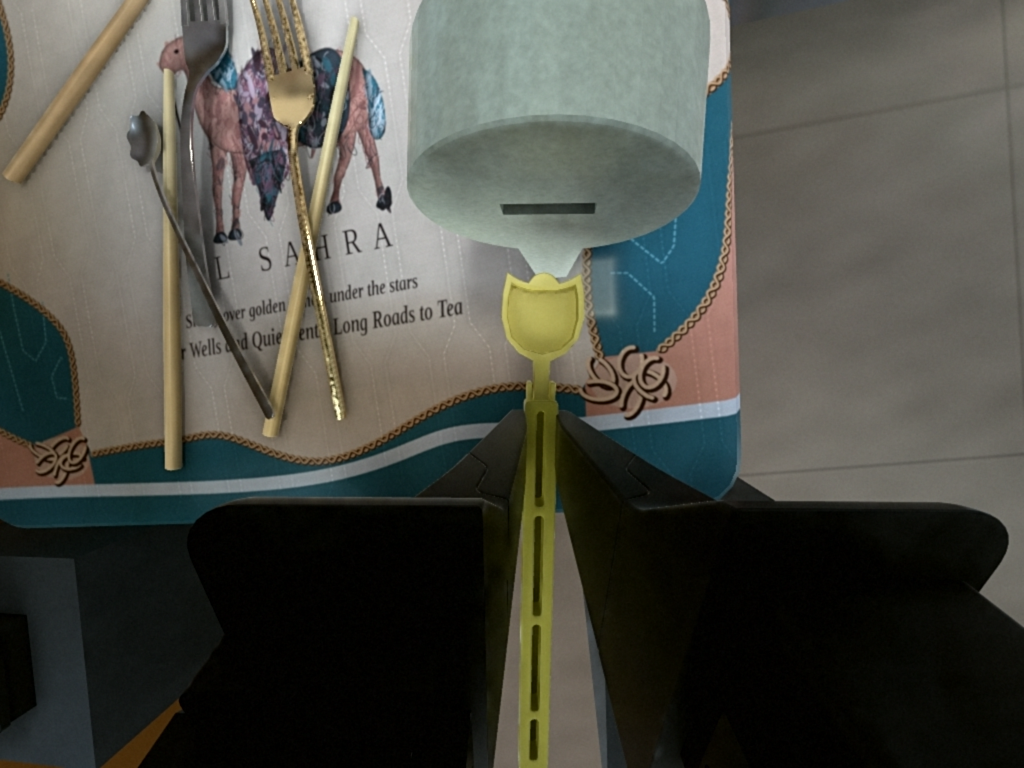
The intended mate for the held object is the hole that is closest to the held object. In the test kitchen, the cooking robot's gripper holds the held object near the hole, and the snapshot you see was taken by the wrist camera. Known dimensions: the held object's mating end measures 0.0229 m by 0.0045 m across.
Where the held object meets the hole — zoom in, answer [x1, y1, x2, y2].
[230, 140, 750, 660]
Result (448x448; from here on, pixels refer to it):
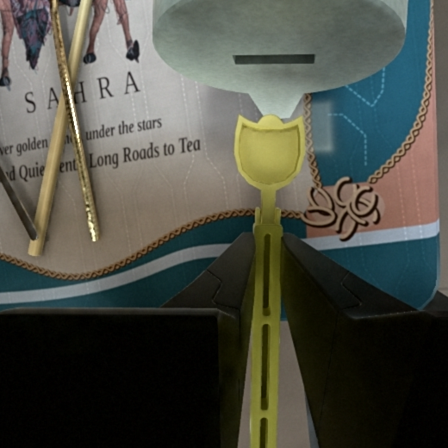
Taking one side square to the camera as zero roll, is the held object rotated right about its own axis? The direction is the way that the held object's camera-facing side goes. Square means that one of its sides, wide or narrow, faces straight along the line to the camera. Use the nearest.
Yes
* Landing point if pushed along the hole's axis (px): (272, 61)
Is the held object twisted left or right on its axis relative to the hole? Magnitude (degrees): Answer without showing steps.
Right, 8°
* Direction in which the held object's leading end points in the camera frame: [0.01, -0.99, -0.13]
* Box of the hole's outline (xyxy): [232, 54, 316, 64]
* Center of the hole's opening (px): (273, 59)
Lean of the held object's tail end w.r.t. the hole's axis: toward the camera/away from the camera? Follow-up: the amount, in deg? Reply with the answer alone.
Away, 4°
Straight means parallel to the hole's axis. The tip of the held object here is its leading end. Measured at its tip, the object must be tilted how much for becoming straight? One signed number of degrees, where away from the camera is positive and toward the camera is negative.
+4°
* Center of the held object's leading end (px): (269, 115)
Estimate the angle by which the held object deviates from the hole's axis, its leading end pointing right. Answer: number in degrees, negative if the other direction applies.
-1
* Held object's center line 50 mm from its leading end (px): (266, 266)
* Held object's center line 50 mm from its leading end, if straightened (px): (263, 268)
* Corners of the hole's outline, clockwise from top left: (232, 55), (316, 54), (314, 63), (235, 64)
